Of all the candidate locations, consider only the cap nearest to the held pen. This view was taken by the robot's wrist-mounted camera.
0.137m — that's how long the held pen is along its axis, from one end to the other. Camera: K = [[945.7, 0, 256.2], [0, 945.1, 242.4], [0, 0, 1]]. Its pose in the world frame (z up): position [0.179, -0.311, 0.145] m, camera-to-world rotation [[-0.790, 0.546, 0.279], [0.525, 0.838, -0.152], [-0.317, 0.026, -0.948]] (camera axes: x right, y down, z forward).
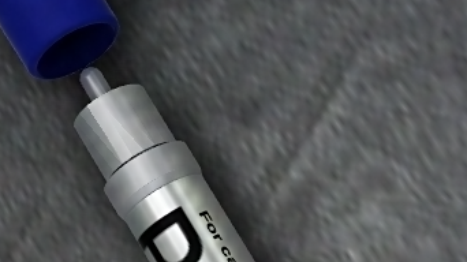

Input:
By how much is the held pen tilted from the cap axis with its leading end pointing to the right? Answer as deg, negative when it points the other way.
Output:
1

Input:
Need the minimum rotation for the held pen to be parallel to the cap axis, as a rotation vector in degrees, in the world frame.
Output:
[-1, 0, 0]

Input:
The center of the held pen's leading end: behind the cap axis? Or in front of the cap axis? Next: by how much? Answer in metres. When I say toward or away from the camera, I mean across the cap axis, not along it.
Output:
Behind, 0.0016 m

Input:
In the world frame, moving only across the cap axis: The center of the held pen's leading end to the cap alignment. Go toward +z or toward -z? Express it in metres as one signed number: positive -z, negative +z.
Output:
-0.0014

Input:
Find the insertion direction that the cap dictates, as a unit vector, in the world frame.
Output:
[0.00, -1.00, 0.01]

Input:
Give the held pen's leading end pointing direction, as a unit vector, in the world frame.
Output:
[0.00, -1.00, -0.01]

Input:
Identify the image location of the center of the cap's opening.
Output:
(76, 51)

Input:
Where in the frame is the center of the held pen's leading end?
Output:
(86, 69)

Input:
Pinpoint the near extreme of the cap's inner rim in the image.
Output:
(66, 34)

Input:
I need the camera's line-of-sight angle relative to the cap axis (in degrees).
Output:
67°

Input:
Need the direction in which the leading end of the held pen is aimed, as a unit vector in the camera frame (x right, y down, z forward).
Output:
[-0.52, -0.84, 0.16]

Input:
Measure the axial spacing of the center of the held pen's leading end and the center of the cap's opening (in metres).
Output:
0.0028 m

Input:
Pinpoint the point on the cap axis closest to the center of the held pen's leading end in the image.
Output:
(85, 65)

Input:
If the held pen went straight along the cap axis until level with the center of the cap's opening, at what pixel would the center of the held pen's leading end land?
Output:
(77, 55)
